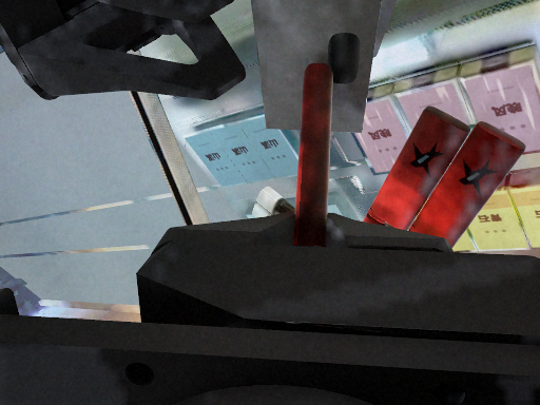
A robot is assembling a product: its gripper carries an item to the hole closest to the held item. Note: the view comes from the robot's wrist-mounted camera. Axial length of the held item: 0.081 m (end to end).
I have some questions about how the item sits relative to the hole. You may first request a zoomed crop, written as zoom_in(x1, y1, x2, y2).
zoom_in(180, 0, 470, 290)
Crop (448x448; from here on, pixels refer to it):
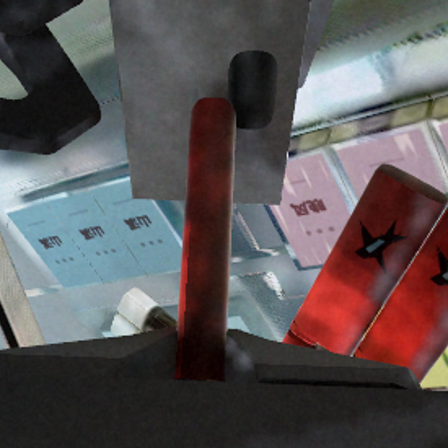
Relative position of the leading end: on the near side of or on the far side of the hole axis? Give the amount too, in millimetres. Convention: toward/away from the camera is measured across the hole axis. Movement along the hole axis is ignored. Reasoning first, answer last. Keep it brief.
Leading end at (213, 124), hole at (251, 92)
Gap along the axis ≈ 4.4 mm
Pushed straight in, it lands at (214, 110)
Its miss has a component of 19.2 px to the far side
Scale that way ≈ 3.18 px/mm
Offset = 19.2 / 3.18 = 6.0 mm
Answer: 6.0 mm to the far side
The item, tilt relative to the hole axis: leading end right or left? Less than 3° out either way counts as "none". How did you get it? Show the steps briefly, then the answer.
Leading end at (213, 124)
50 mm back along its center line: (202, 326)
If it were straight, that would be at (198, 309)
The difference has a component of 4.1 px right
At about 4.87 px/mm, that's 4.1 / 4.87 = 0.8 mm
Its rear end leans asin(0.8 / 50) = 1° that way, so its leading end points left
Answer: none
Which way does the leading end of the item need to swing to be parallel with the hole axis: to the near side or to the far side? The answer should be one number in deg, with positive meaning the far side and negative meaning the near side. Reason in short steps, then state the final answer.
If it were straight, the item would be seen about 46° from end-on
It's seen about 56° from end-on
Its rear end leans 56 - 46 = 10° to the far side, so its leading end points to the near side
Answer: 10
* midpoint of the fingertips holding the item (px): (203, 356)
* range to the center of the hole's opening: 18.2 cm
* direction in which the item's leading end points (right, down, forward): [0.08, -0.94, 0.34]
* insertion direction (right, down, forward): [0.11, -0.87, 0.49]
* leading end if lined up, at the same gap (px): (251, 106)
